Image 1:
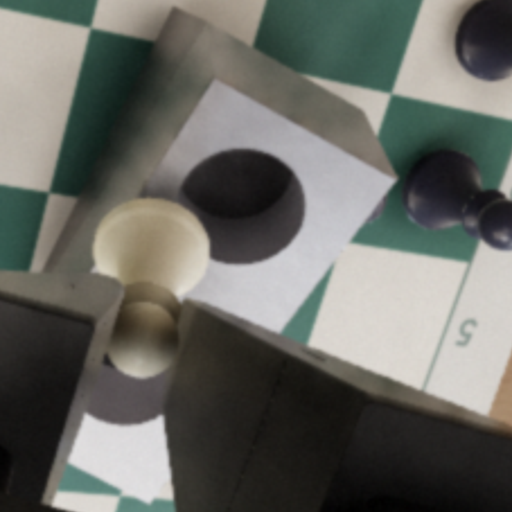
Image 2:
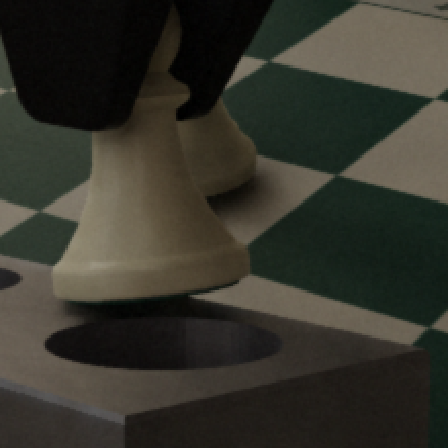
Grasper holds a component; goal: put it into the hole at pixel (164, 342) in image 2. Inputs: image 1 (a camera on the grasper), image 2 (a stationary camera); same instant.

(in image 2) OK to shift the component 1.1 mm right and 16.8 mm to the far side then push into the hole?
No. That move goes the wrong way. Swing the component's tail end 6° right and 4° to the near side, pivoting on its leading end. Move the component 1.1 mm right and 16.8 mm to the near side. Then slide it straight in.
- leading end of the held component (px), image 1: [151, 244]
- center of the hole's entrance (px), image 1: [240, 208]
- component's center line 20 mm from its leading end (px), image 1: [144, 313]
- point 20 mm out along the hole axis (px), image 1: [247, 260]
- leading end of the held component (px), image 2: [153, 290]
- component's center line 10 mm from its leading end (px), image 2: [142, 194]
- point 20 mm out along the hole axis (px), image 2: [163, 130]
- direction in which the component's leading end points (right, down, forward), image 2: [0.11, 0.99, 0.11]
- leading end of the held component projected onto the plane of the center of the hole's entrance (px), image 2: [153, 306]
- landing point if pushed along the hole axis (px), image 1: [152, 239]
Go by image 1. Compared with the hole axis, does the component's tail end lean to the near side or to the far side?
far side
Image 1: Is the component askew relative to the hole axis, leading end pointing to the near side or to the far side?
near side
